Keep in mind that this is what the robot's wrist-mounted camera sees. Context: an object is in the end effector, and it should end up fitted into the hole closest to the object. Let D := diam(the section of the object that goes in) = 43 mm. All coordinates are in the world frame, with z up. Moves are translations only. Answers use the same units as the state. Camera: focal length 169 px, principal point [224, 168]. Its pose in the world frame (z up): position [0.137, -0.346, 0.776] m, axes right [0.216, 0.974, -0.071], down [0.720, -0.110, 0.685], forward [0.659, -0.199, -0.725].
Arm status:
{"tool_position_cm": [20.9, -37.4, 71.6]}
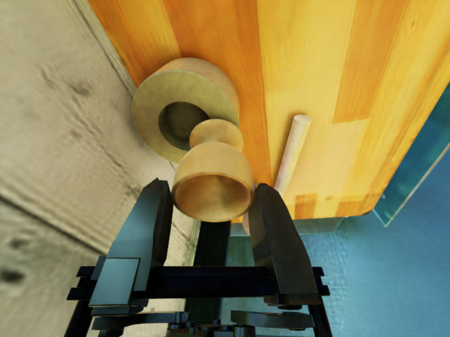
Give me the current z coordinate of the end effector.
71.6
